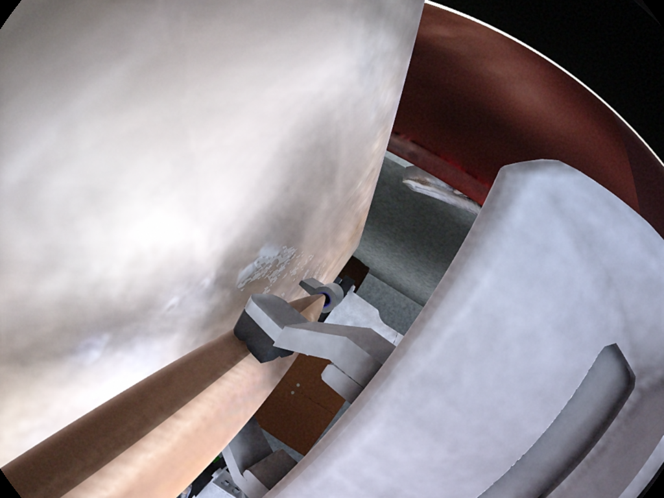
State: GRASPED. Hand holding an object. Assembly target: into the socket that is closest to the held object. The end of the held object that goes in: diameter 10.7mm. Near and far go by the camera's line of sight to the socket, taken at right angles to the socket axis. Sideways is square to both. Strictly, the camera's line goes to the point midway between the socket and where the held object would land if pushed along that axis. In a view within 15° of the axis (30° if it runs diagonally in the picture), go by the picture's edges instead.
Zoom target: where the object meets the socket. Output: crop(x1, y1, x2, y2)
crop(260, 220, 360, 320)
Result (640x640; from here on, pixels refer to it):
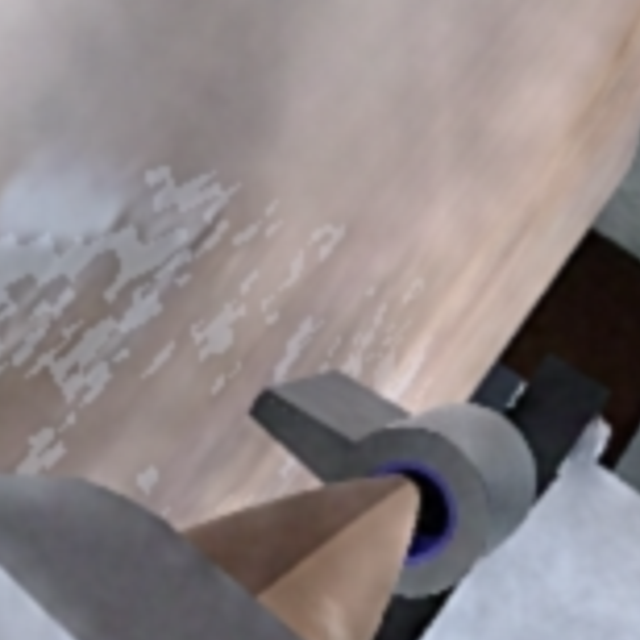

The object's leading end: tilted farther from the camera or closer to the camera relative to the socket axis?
Farther

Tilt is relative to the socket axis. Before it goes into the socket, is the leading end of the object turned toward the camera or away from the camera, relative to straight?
away

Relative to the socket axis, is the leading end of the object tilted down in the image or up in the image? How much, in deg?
Up, 3 degrees

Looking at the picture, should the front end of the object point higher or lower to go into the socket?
lower

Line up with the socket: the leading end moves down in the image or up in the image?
Down

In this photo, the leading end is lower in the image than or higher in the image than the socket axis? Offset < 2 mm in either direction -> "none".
Higher

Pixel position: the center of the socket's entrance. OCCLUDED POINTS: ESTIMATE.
[404, 513]

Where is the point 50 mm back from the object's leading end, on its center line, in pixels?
[308, 576]

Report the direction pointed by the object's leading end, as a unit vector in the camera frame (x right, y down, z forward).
[0.16, 0.00, 0.99]

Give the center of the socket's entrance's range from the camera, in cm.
24.4 cm

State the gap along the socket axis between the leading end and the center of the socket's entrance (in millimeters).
3 mm

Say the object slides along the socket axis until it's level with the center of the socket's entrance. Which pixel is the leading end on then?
[403, 493]

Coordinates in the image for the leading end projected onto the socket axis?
[399, 516]

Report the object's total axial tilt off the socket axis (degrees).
4 degrees
